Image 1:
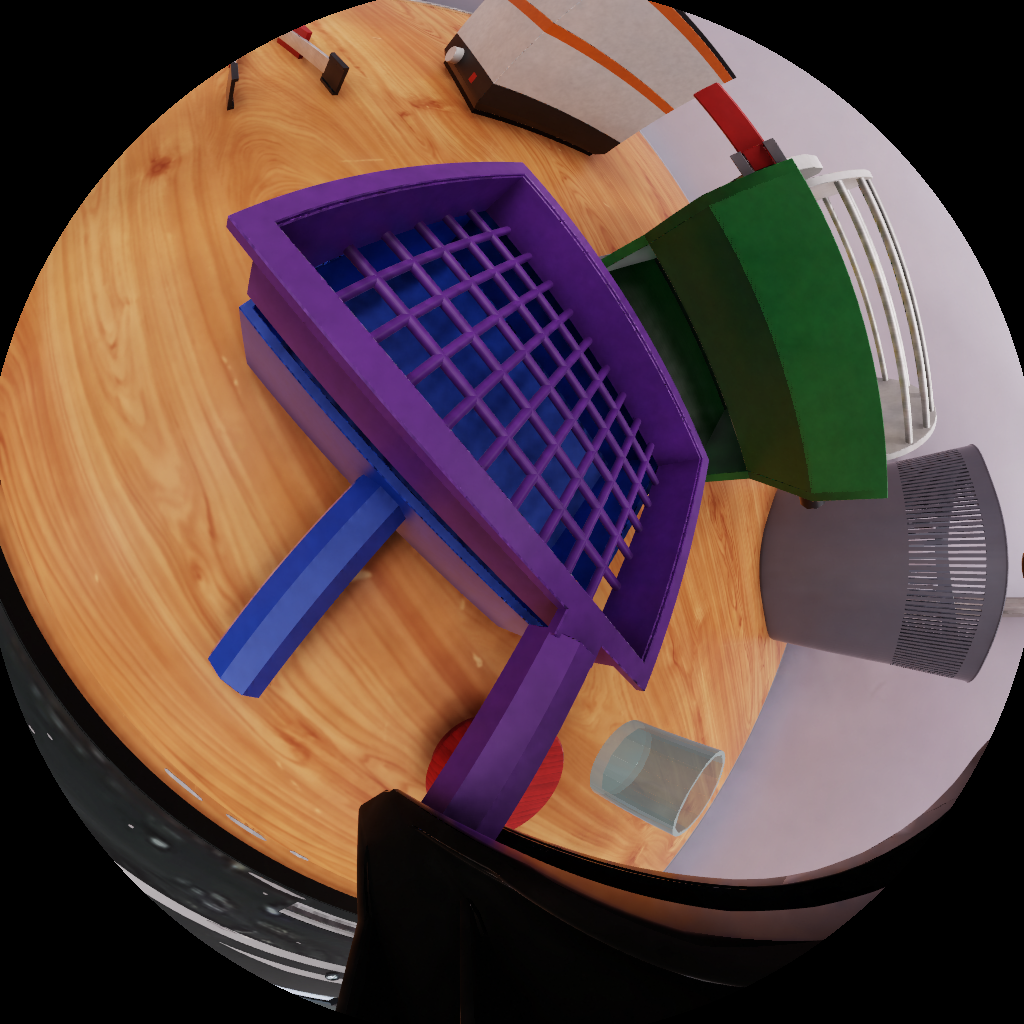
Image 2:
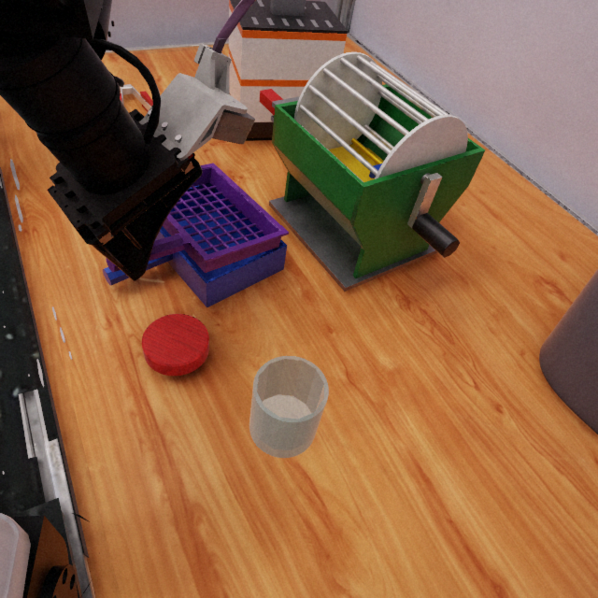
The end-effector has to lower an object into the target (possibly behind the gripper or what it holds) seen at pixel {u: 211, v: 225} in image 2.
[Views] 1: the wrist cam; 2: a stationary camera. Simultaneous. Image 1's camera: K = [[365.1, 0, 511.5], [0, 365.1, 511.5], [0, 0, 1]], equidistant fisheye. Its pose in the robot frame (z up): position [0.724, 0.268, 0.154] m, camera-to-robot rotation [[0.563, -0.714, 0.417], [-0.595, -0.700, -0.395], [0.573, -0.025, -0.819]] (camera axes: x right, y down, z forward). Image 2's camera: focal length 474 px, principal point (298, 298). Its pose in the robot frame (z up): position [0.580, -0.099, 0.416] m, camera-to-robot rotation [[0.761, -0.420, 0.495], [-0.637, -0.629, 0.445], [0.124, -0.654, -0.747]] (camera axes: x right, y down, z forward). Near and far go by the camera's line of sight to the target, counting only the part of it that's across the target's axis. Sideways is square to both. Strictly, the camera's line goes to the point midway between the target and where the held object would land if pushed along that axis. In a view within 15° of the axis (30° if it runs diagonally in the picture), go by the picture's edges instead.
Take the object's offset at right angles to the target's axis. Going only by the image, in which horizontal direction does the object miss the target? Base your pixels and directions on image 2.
Leftward
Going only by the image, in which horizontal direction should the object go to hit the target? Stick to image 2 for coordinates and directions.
Rightward
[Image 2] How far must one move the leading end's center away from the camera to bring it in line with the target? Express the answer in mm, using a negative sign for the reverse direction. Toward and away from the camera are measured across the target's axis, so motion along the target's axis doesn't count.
5.6
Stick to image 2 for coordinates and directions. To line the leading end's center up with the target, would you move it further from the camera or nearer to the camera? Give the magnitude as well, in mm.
5.6 mm further
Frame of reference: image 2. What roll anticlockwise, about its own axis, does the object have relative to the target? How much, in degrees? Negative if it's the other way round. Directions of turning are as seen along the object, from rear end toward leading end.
0.5
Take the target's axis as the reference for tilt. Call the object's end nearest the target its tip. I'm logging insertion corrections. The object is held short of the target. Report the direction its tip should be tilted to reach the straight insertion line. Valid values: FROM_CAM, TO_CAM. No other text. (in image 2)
FROM_CAM
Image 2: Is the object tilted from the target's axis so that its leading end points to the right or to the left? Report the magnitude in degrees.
7.1° left
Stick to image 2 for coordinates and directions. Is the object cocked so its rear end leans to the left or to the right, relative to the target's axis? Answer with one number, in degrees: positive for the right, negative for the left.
7.1
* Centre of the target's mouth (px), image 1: (520, 390)
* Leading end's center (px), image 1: (533, 400)
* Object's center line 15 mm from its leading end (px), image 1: (572, 383)
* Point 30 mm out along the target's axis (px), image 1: (588, 359)
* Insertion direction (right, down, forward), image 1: [-0.57, 0.03, 0.82]
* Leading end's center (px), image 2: (207, 222)
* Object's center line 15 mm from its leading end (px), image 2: (209, 211)
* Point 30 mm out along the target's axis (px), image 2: (210, 203)
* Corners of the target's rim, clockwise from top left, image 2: (140, 206), (214, 180), (284, 244), (207, 280)
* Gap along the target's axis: 8.9 mm
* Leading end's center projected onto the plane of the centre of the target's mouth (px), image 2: (208, 228)
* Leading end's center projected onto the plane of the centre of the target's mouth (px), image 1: (515, 407)
